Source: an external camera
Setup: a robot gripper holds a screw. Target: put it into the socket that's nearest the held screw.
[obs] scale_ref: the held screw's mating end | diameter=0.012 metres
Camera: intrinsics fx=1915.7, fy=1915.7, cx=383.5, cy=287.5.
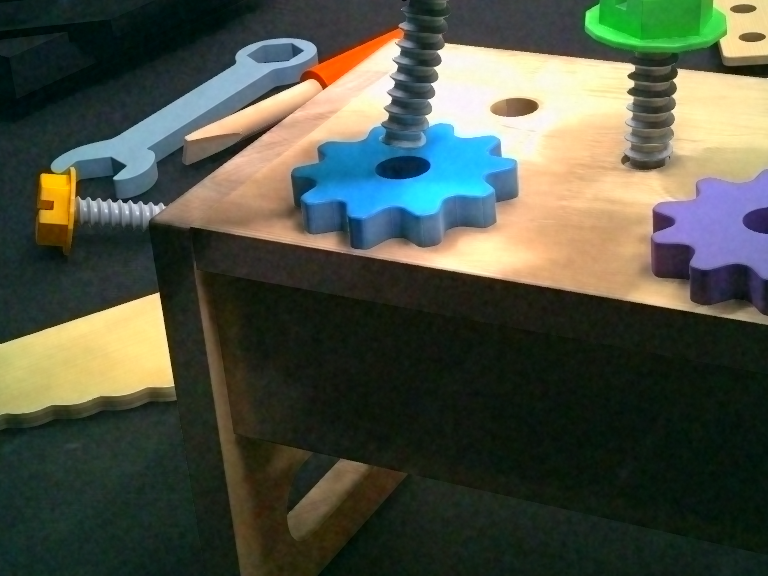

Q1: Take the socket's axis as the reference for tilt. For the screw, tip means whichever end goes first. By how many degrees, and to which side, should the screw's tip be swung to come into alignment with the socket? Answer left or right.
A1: 15 degrees, right
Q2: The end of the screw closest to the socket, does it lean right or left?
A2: It leans left.
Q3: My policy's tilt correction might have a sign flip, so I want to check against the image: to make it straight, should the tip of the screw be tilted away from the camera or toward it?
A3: The tip should be tilted away from the camera.
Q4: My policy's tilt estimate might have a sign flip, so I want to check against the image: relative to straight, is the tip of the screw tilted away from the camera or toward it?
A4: The tip is tilted toward the camera.
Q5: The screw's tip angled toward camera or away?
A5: toward
